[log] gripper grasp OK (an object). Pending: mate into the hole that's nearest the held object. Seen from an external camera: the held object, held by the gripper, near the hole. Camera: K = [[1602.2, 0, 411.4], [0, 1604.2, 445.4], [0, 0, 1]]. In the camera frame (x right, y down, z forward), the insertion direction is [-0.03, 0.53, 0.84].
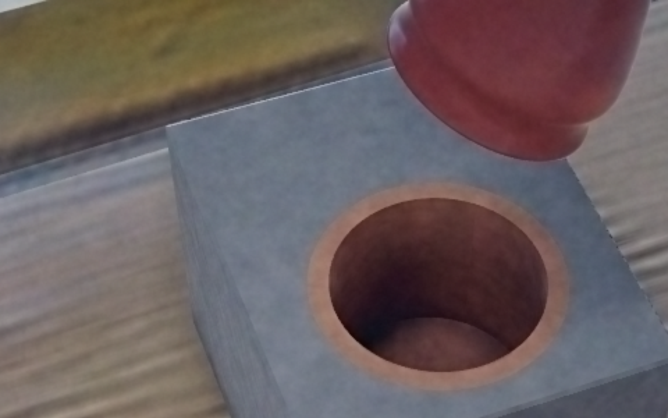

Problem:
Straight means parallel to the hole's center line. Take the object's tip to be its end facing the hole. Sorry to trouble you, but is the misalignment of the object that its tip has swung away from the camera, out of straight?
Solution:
No
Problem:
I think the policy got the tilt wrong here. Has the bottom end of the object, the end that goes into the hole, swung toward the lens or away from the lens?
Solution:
toward
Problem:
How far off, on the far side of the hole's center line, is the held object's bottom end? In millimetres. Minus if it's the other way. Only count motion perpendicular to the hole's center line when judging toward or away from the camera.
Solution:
0
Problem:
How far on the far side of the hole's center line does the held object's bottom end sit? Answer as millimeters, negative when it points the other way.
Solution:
0
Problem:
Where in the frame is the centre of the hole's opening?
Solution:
x=438, y=281
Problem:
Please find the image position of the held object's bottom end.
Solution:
x=485, y=83
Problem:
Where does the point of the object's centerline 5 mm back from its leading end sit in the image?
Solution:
x=507, y=49
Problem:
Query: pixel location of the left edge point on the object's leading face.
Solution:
x=383, y=35
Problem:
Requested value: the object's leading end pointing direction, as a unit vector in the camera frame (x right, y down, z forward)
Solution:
[-0.45, 0.58, 0.68]
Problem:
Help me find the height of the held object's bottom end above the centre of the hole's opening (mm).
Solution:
36 mm
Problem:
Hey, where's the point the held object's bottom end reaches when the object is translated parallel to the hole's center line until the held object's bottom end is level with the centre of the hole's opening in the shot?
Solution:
x=466, y=287
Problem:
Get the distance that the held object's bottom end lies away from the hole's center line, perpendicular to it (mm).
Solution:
4 mm
